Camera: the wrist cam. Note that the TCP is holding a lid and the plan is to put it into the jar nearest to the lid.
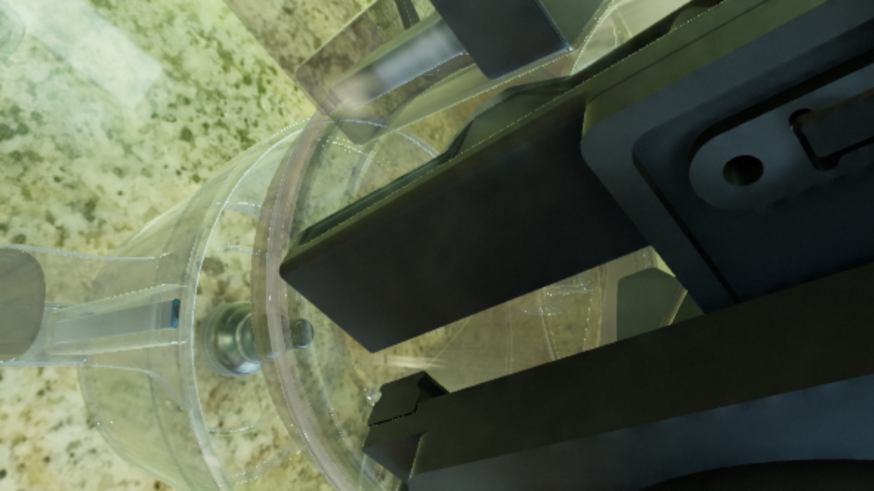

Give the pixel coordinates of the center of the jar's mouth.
[392, 326]
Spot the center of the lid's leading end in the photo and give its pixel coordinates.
[466, 285]
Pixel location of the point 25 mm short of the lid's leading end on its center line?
[507, 282]
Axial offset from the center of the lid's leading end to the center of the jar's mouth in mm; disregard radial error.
46.6 mm
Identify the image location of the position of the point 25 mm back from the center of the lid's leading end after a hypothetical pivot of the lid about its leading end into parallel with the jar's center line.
[515, 280]
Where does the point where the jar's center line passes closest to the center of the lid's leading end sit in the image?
[470, 320]
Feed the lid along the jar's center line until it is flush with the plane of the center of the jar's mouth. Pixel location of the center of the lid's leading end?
[388, 295]
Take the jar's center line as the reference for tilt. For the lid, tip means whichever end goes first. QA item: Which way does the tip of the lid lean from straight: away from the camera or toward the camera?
The tip leans 12° away from the camera.
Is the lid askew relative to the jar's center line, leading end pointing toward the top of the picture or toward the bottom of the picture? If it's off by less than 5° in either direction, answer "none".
none
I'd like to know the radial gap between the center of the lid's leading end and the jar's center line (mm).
14.6
